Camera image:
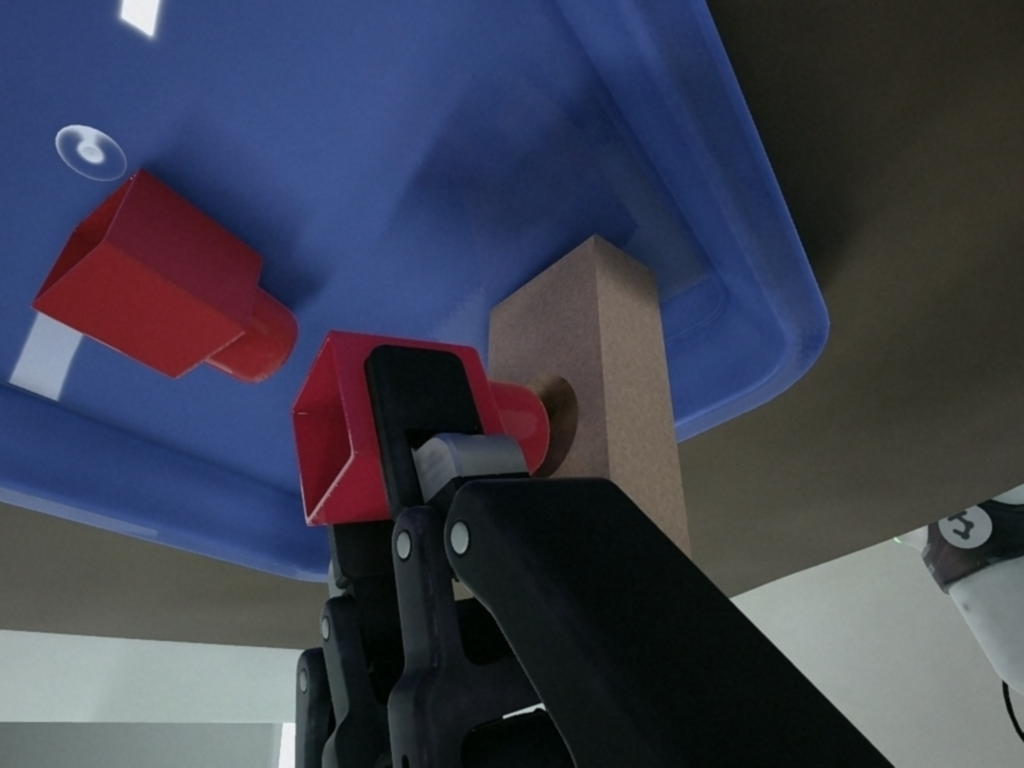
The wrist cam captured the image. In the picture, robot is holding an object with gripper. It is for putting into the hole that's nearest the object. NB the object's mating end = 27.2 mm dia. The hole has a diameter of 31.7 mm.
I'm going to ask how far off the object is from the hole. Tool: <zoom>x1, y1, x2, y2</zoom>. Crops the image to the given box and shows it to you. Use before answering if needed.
<zoom>170, 230, 610, 670</zoom>
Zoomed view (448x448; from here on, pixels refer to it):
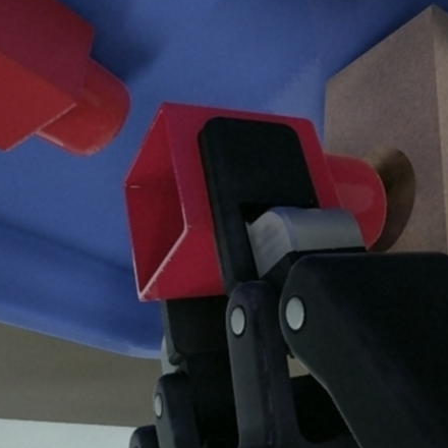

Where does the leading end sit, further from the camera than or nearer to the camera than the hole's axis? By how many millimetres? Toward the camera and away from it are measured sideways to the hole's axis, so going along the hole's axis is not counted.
nearer, 1 mm

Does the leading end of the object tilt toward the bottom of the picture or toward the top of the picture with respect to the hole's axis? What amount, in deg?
up, 14°

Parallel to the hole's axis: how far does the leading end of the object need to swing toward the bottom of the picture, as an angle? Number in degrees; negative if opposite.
14

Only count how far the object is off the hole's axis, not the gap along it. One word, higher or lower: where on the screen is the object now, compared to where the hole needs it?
lower

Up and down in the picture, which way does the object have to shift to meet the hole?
Up

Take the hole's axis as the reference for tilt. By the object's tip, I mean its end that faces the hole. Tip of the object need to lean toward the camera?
Yes

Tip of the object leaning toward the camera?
No

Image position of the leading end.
[362, 206]

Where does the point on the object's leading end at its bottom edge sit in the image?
[355, 249]

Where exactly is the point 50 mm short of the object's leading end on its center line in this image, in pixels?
[182, 203]

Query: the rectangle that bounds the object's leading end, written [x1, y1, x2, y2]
[336, 163, 390, 250]

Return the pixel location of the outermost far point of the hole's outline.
[343, 191]

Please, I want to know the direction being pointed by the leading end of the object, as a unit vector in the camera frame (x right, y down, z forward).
[0.80, 0.06, 0.60]

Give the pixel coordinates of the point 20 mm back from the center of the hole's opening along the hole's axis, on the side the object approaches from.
[315, 181]

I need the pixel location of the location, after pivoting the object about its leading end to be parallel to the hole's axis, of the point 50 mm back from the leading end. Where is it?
[190, 147]

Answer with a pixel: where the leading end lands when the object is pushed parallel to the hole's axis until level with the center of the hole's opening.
[373, 210]
